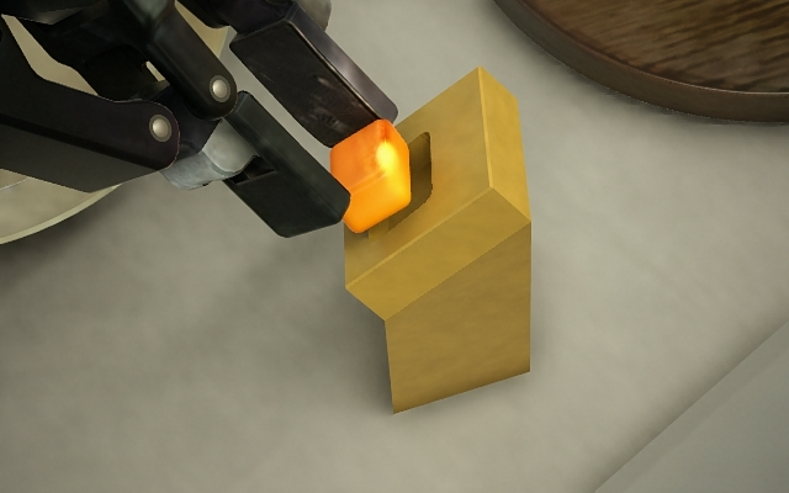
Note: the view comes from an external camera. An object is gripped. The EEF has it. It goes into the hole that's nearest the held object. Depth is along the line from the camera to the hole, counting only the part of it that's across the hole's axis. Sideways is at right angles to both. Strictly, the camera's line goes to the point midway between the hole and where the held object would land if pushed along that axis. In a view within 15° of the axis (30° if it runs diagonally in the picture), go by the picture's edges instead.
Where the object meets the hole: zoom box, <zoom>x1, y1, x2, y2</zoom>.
<zoom>290, 90, 510, 310</zoom>
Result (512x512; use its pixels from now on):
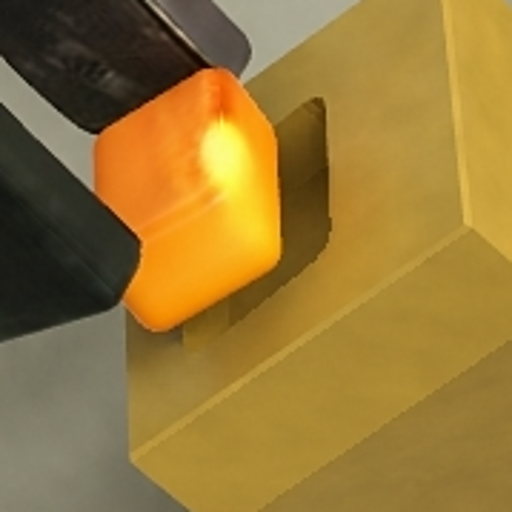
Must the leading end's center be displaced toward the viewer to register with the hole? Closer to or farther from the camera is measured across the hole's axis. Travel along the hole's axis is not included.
no
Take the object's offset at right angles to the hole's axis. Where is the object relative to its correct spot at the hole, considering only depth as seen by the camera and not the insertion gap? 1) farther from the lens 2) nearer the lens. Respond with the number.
2
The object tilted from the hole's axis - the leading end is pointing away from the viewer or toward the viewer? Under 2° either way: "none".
away
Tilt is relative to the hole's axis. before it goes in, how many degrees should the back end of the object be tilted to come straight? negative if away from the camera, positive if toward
-5°
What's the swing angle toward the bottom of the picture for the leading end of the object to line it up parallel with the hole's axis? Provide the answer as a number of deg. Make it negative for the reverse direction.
-8
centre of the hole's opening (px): (254, 224)
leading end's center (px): (221, 239)
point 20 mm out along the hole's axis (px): (119, 107)
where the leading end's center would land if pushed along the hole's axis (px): (242, 257)
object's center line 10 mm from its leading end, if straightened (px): (153, 181)
